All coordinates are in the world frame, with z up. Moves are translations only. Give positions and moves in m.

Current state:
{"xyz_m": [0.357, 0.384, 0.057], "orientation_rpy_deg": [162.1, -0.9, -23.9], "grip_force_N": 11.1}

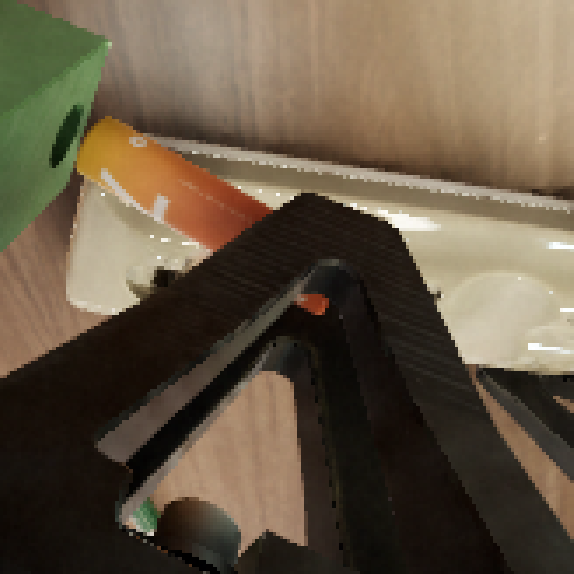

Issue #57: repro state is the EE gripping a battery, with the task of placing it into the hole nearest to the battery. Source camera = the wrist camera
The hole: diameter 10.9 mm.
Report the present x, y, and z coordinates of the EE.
[0.357, 0.384, 0.057]
